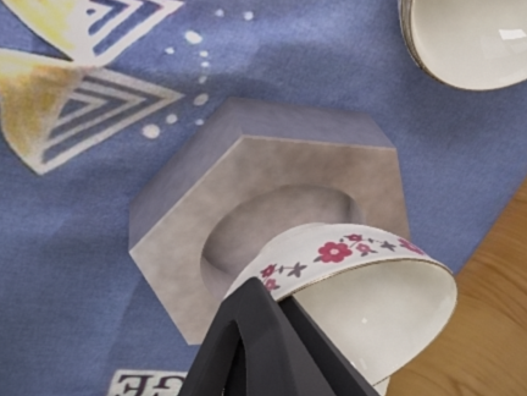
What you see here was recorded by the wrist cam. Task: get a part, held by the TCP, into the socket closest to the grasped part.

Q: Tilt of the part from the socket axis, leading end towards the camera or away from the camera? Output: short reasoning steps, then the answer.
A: If it were straight, the part would be seen about 49° from end-on
It's seen about 57° from end-on
Its rear end leans 57 - 49 = 8° away from the camera, so its leading end points towards the camera
So: Towards
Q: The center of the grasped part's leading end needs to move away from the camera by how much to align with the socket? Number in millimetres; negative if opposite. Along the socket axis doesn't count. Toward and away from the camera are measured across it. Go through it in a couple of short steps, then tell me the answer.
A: Leading end at (300, 256), socket at (287, 252)
Gap along the axis ≈ 33.4 mm
Pushed straight in, it lands at (279, 201)
Its miss has a component of 50.4 px towards the camera
Scale that way ≈ 1.55 px/mm
Offset = 50.4 / 1.55 = 32.5 mm
So: +32.5
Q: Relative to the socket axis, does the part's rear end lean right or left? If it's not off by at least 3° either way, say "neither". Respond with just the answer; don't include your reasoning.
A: neither
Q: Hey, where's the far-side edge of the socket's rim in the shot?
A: (306, 303)
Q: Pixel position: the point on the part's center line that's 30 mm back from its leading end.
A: (329, 327)
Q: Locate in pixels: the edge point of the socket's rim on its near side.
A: (264, 191)
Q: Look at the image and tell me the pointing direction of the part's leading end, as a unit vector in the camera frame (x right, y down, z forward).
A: [-0.33, -0.58, 0.74]
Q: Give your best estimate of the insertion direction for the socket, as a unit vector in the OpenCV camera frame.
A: [-0.28, -0.48, 0.83]
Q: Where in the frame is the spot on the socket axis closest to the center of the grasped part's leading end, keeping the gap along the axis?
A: (307, 309)
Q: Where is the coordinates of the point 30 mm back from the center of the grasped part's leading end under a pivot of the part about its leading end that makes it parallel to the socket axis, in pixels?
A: (325, 321)
